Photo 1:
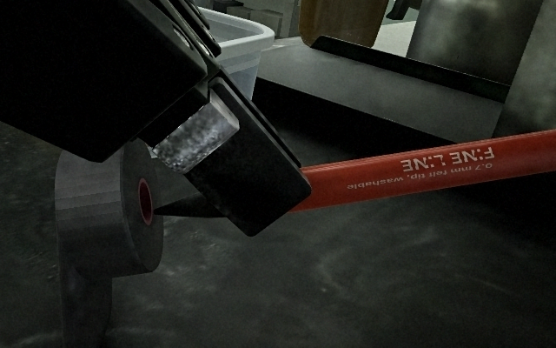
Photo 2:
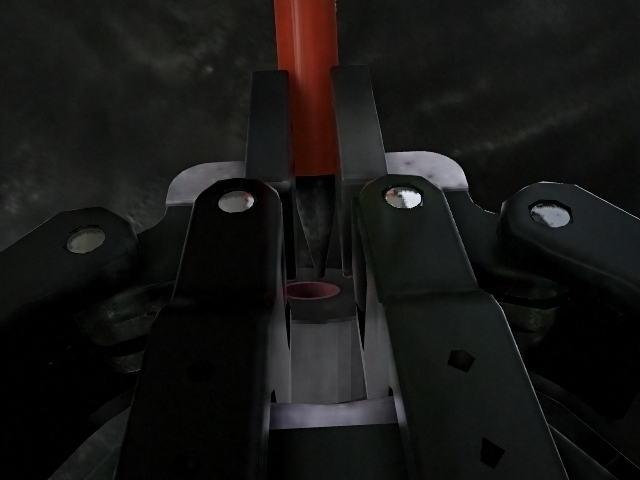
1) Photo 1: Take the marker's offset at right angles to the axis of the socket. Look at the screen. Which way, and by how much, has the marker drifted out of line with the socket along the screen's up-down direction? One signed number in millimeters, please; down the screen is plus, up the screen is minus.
+3 mm
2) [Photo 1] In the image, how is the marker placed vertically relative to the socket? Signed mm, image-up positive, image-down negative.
-3 mm
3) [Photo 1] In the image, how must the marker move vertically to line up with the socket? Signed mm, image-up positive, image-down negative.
+3 mm
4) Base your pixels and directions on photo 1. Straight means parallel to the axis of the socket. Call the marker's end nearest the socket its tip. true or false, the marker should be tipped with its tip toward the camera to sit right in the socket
false
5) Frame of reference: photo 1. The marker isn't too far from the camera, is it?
No, it isn't.
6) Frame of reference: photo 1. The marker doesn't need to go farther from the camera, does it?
Yes, it does.
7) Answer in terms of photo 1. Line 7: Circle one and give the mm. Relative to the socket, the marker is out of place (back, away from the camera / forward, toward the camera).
Forward, toward the camera, 1 mm
